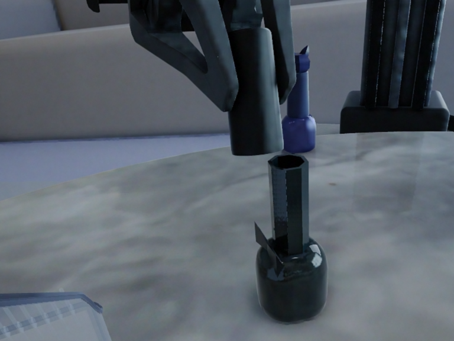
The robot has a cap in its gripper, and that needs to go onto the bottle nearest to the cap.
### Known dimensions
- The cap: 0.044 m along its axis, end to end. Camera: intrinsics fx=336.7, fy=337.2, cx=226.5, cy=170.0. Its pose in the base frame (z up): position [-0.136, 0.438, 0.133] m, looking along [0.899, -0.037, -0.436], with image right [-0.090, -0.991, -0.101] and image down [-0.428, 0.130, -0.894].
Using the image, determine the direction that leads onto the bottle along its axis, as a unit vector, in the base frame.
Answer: [0.00, 0.00, -1.00]
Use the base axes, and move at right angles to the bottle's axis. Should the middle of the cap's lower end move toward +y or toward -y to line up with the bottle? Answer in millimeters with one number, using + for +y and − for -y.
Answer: -11.4
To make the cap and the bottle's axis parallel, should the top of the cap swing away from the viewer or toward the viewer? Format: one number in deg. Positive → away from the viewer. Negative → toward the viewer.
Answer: -14.2
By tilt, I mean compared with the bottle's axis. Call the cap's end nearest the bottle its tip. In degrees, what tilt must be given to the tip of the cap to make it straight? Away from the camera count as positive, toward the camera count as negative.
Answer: +14.2°
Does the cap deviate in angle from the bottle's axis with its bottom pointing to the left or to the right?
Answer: Right
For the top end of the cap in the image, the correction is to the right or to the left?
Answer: right
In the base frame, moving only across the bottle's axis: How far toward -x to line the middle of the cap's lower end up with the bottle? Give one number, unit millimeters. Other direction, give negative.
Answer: 2.4
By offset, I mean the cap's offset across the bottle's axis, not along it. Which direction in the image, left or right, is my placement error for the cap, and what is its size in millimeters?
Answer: Left, 11.7 mm
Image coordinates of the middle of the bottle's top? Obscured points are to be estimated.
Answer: [287, 161]
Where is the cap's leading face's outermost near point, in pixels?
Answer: [256, 155]
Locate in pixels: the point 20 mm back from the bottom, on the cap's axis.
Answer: [252, 99]
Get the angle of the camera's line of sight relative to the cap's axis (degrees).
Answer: 81.3
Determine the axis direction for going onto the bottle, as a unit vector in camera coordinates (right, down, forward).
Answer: [0.10, 0.89, 0.44]
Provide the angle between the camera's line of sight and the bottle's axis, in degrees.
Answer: 65.0
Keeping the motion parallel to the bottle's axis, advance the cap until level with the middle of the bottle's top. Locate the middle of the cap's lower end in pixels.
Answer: [258, 162]
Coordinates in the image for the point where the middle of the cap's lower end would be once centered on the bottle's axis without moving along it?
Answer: [287, 149]
